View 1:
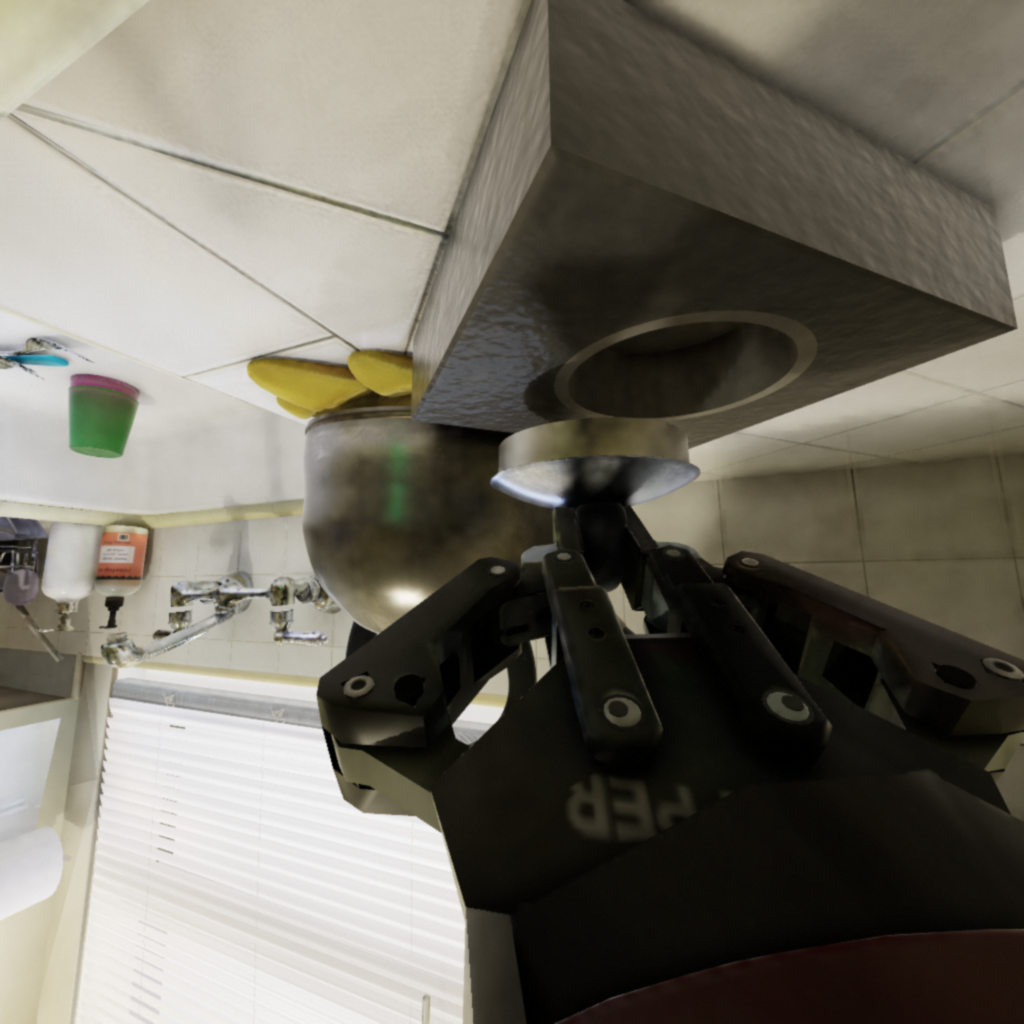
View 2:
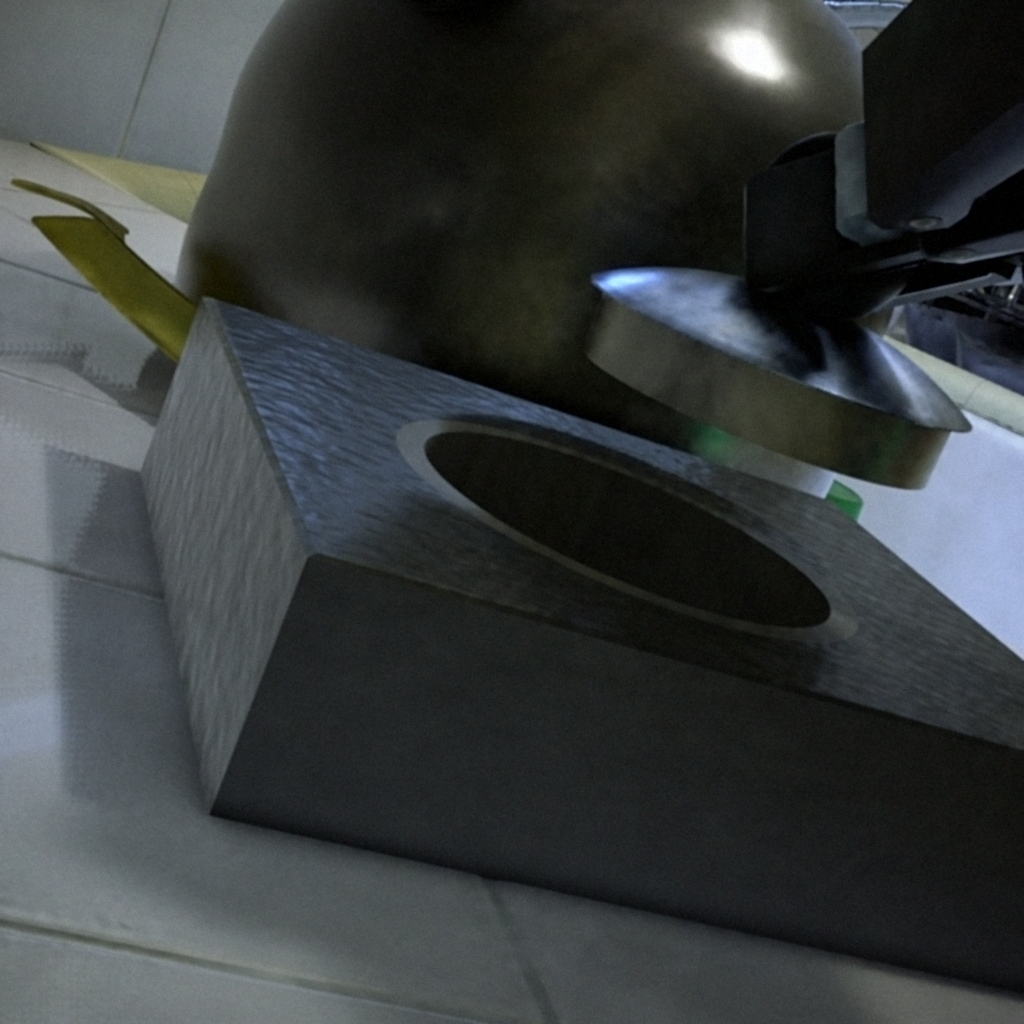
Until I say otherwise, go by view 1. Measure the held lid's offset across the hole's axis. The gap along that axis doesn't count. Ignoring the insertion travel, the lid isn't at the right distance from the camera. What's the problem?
It's too far from the camera.
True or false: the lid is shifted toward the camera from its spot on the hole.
False
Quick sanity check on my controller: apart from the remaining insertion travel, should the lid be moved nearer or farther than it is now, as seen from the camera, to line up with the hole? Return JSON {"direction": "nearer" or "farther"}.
{"direction": "nearer"}
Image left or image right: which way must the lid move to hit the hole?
Image right
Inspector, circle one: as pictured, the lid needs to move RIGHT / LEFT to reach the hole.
Right
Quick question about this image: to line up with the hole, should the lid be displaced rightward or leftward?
It should be displaced rightward.
